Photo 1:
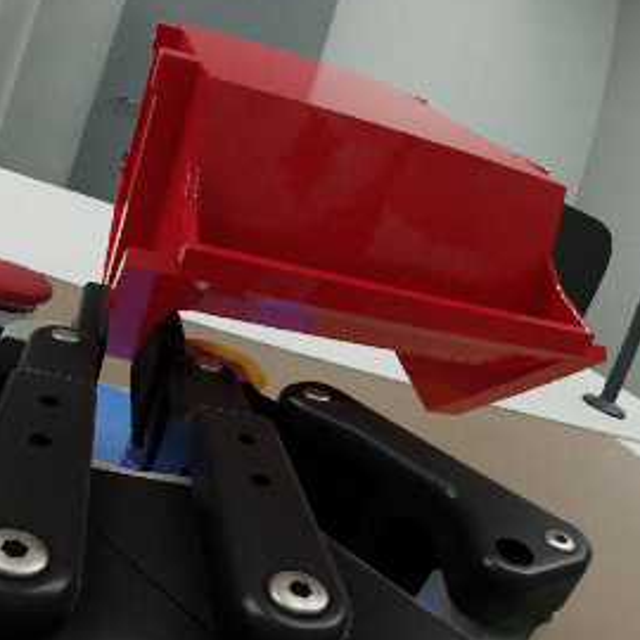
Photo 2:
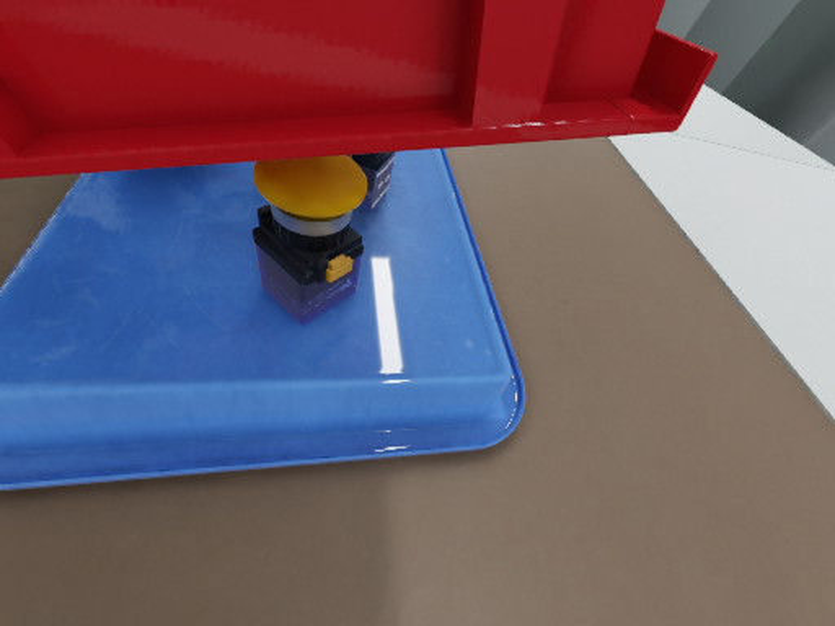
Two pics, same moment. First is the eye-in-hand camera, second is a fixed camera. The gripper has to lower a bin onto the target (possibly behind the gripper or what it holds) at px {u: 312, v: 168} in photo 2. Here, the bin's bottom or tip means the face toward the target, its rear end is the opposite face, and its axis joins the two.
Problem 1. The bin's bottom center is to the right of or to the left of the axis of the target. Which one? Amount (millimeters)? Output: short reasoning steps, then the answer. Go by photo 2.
Bottom at [323, 64], target at [312, 168]
Gap along the axis ≈ 33.7 mm
Pushed straight on, it lands at [320, 172]
Its miss has a component of 8.5 px to the right
Scale that way ≈ 2.94 px/mm
Offset = 8.5 / 2.94 = 2.9 mm
Final answer: 2.9 mm right

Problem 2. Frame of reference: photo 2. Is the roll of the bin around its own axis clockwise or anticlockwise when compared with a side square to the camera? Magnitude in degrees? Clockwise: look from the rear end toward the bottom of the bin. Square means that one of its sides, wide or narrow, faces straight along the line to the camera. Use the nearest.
5 degrees clockwise

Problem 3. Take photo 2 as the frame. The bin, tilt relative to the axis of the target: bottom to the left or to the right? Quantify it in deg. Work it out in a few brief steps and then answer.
Bottom at [323, 64]
10 mm back along its center line: [315, 19]
If it were straight, that would be at [324, 21]
The difference has a component of 9.5 px to the left
At about 4.11 px/mm, that's 9.5 / 4.11 = 2.3 mm
Its rear end leans asin(2.3 / 10) = 13° that way, so its bottom points to the right
Final answer: 13 degrees right

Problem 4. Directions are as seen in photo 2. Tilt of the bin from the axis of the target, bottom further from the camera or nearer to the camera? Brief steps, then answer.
If it were straight, the bin would be seen about 71° from end-on
It's seen about 76° from end-on
Its rear end leans 76 - 71 = 5° further from the camera, so its bottom points nearer to the camera
Final answer: nearer
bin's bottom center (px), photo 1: [256, 272]
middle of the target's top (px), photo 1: [221, 356]
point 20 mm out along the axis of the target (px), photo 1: [241, 308]
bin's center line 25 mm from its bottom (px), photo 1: [278, 211]
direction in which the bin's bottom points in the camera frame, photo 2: [0.00, 0.64, 0.77]
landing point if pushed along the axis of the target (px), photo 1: [224, 354]
